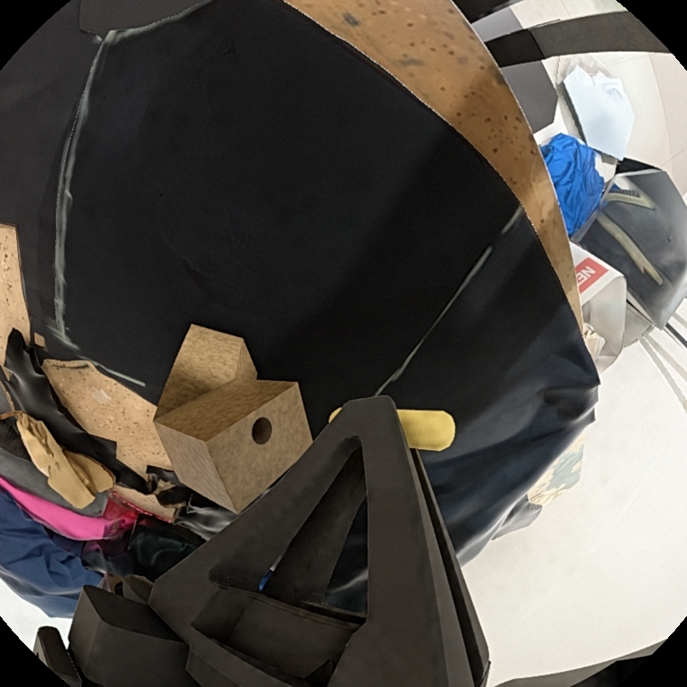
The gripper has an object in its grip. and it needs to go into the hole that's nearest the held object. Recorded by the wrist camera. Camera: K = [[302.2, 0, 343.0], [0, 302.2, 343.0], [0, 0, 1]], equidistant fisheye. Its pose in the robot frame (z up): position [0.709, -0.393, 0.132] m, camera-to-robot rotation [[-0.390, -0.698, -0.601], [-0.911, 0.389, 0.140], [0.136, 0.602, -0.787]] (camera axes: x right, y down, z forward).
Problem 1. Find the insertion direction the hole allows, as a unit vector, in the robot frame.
[0.00, 0.87, -0.50]

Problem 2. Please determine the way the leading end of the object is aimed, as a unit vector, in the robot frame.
[-0.11, 0.83, -0.55]

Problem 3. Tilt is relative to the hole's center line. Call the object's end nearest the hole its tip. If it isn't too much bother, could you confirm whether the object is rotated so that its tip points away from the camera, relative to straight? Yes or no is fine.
Yes

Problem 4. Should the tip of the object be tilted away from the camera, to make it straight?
No

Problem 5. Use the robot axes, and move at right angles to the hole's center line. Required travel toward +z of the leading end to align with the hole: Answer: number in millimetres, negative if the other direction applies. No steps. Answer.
5.6

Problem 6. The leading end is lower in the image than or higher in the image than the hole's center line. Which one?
Higher

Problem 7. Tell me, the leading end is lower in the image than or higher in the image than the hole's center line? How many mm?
7.5 mm higher

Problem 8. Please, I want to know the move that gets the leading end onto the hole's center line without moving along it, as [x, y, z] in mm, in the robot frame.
[-3.7, 3.2, 5.6]

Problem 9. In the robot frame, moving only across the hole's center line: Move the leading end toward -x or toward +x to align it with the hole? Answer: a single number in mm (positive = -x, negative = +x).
3.7
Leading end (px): (334, 421)
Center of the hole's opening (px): (262, 431)
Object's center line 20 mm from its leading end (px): (388, 427)
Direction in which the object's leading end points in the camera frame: [-0.79, 0.07, 0.61]
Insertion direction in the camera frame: [-0.86, 0.04, 0.51]

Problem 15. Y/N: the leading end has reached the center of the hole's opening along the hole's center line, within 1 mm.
No
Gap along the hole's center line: 32.5 mm
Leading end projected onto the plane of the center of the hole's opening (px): (264, 412)
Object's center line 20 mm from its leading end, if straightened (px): (391, 427)
